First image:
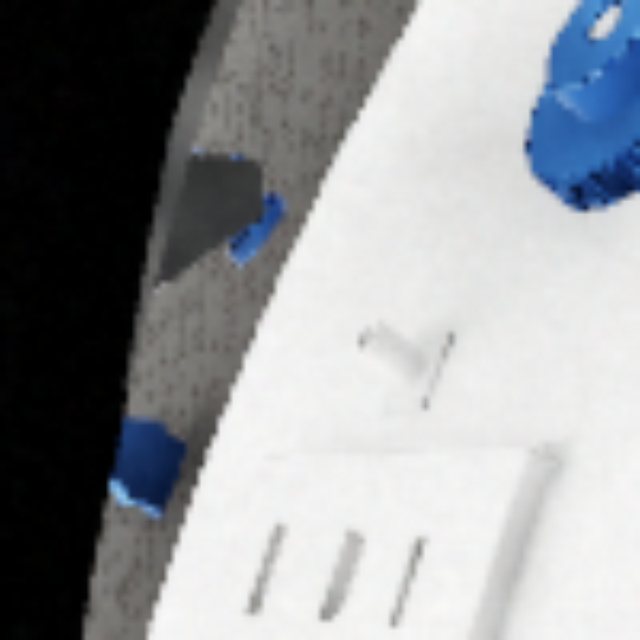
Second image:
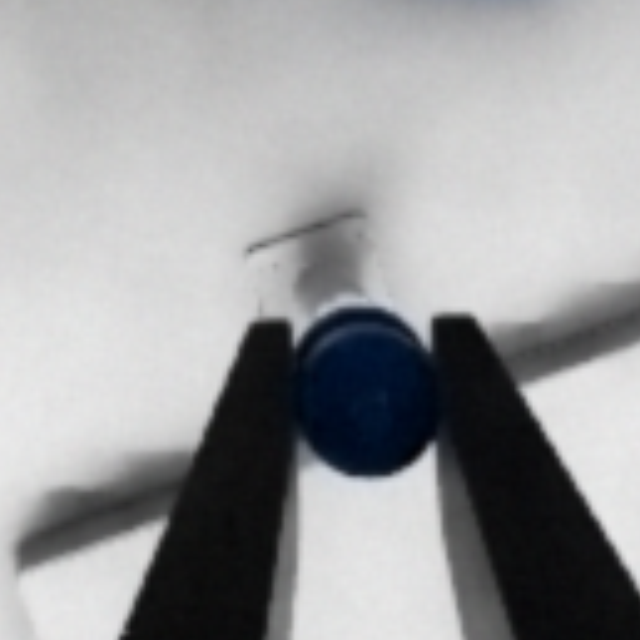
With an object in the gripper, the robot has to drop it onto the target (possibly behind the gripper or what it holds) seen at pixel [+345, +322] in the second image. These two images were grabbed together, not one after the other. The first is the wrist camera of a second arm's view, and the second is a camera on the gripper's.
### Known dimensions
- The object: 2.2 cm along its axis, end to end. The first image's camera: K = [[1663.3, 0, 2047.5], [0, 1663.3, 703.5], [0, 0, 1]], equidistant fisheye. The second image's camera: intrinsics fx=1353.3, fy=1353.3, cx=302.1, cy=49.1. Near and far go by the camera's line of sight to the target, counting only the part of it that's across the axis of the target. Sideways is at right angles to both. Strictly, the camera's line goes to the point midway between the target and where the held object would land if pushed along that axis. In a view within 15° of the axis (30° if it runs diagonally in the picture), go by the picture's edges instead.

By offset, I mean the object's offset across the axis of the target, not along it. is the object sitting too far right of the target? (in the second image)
no

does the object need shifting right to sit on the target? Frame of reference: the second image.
yes

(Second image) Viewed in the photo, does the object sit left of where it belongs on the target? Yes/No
Yes

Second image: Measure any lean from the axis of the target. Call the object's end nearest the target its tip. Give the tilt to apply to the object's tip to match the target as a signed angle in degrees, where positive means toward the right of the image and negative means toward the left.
-9°

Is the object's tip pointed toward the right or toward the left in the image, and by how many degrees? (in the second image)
Toward the right, 9°

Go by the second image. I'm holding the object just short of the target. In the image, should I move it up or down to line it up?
down

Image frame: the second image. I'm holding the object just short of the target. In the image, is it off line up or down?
up

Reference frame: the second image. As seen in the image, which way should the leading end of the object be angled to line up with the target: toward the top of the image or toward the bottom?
top

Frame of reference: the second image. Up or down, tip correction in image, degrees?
Up 8°
